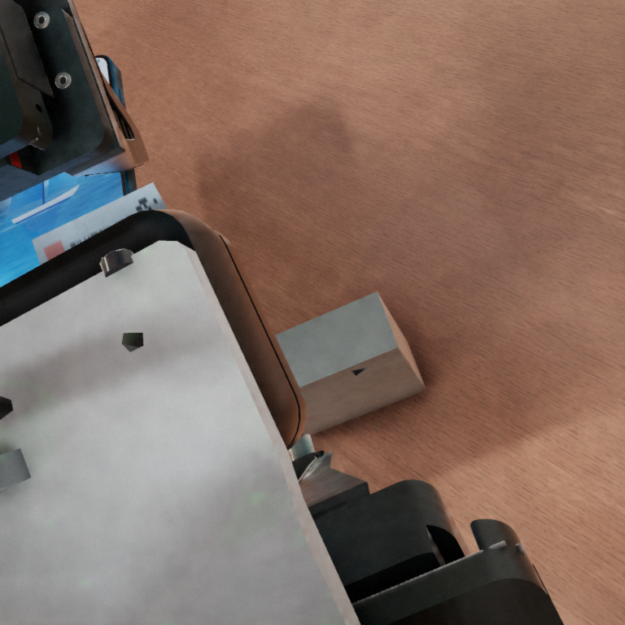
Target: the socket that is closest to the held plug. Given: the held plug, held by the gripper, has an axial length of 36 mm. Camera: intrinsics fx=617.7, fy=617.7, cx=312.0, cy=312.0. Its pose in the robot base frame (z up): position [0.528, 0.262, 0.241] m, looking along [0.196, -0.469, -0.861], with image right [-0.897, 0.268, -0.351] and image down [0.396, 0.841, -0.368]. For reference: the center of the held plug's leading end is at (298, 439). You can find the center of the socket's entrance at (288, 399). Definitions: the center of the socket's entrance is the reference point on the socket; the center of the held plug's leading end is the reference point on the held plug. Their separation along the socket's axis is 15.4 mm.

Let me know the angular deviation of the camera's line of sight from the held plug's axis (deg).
60°
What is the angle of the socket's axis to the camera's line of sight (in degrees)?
69°
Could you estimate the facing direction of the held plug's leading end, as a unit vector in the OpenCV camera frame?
[-0.25, -0.72, 0.65]
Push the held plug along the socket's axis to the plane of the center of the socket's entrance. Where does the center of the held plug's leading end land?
(287, 397)
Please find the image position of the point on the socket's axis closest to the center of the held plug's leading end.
(300, 441)
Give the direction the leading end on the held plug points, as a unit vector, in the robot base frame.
[0.07, -0.98, -0.21]
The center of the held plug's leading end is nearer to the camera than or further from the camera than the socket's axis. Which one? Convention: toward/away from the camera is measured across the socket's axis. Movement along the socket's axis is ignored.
nearer
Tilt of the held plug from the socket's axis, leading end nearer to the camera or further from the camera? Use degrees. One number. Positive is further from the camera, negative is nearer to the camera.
+13
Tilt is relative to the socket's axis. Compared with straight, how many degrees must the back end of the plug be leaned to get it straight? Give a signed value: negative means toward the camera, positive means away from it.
+13°
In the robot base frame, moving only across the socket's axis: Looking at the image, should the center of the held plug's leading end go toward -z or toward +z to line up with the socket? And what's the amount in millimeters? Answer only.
-z, 2.3 mm
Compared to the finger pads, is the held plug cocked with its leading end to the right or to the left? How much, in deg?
right, 1°
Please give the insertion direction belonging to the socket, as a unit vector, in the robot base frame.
[0.00, -1.00, 0.00]
